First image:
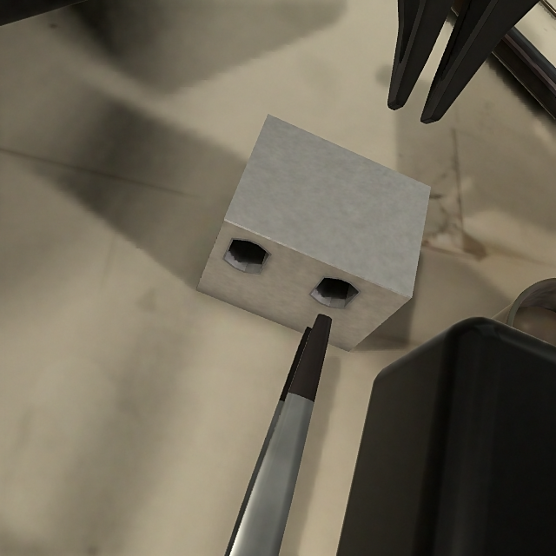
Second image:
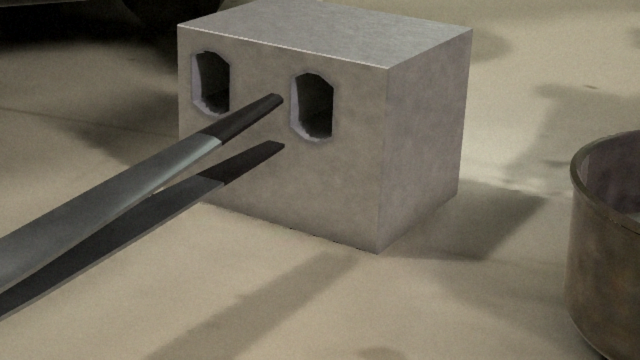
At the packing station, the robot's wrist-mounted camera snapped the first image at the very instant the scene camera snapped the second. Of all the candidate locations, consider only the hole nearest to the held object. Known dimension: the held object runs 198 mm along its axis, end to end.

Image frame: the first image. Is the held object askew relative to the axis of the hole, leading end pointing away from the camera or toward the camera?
Toward
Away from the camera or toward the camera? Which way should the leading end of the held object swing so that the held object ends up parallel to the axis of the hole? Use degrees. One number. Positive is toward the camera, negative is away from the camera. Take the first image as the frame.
-3
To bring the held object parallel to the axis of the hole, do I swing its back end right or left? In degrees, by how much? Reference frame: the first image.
Right, 1°
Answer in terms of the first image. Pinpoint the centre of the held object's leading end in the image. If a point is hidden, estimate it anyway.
(318, 323)
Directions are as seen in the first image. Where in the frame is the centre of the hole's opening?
(334, 293)
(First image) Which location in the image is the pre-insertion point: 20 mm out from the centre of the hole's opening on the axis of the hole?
(322, 339)
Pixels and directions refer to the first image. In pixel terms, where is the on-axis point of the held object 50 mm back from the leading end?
(279, 460)
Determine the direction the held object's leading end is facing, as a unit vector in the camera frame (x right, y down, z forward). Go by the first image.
[0.29, -0.83, 0.48]
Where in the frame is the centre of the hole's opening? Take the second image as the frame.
(311, 107)
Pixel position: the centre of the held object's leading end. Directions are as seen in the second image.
(276, 121)
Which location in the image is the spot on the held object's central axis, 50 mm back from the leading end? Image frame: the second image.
(156, 190)
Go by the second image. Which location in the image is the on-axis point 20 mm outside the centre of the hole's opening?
(271, 126)
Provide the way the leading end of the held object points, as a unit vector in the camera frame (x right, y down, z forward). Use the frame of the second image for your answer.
[0.53, -0.37, 0.77]
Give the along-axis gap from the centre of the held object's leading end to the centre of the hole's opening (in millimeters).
14 mm
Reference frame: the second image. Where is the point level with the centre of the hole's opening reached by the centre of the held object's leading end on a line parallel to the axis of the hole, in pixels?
(303, 108)
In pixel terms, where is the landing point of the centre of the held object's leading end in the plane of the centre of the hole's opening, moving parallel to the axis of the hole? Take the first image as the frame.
(327, 291)
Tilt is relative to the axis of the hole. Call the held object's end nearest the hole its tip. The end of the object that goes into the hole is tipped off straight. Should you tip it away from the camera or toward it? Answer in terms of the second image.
away
